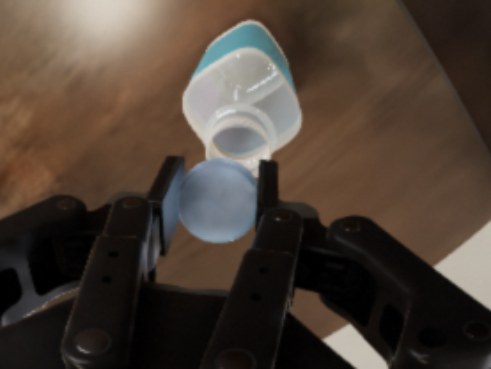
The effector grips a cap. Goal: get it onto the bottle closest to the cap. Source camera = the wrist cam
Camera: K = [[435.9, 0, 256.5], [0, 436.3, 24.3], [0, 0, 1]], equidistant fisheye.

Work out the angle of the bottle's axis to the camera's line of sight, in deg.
27°

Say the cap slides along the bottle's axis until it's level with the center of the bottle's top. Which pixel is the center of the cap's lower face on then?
(223, 179)

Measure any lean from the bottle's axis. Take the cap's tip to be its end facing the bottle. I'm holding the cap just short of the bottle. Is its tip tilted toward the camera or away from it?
Away from the camera.

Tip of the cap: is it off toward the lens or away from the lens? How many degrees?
Away from the lens, 22°

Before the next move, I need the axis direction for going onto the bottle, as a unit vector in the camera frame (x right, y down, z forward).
[0.00, -0.17, 0.99]

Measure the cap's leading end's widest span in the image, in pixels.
79 px

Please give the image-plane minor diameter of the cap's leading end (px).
75 px

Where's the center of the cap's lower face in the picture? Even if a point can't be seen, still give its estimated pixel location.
(220, 196)

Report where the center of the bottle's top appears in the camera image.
(238, 154)

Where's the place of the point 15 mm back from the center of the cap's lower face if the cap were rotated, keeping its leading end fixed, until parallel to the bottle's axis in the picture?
(217, 218)

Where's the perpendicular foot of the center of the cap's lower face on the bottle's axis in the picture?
(236, 170)

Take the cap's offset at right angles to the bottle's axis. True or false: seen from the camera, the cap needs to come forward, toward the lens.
True

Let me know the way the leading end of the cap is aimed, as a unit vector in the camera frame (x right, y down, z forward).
[0.00, 0.22, 0.97]

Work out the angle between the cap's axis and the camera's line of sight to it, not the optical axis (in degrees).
11°

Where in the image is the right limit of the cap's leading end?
(260, 201)

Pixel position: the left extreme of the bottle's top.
(205, 150)
